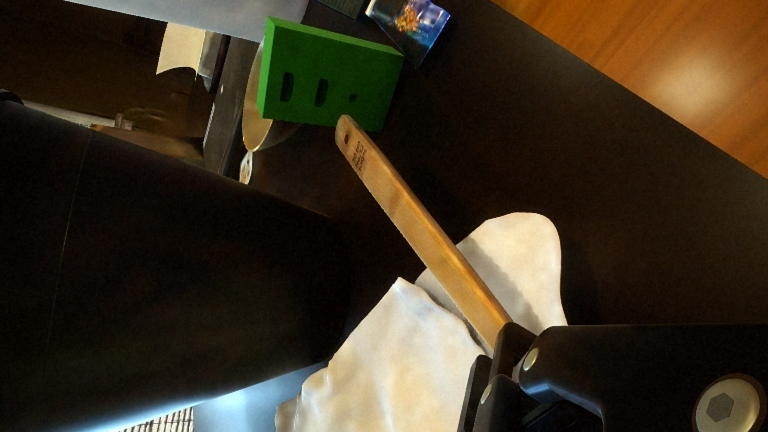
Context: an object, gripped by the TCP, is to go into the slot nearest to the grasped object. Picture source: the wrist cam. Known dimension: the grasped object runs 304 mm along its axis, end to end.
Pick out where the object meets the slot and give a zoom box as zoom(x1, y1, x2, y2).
zoom(240, 20, 410, 190)
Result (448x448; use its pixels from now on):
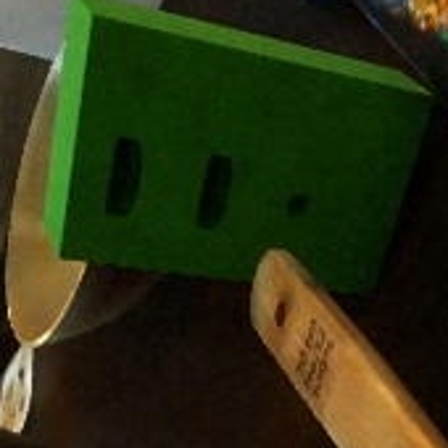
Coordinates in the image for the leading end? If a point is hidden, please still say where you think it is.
[265, 281]
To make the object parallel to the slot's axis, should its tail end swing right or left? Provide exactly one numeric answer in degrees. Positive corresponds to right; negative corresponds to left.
-0.5
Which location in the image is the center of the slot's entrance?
[215, 193]
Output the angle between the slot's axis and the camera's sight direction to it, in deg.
26.7
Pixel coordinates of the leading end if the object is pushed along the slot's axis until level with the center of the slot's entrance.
[192, 181]
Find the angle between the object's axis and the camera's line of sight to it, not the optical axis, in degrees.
31.3
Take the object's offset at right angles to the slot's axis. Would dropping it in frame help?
Yes
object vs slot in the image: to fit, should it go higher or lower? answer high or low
low
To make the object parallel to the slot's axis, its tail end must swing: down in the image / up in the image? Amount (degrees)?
1.0 deg down
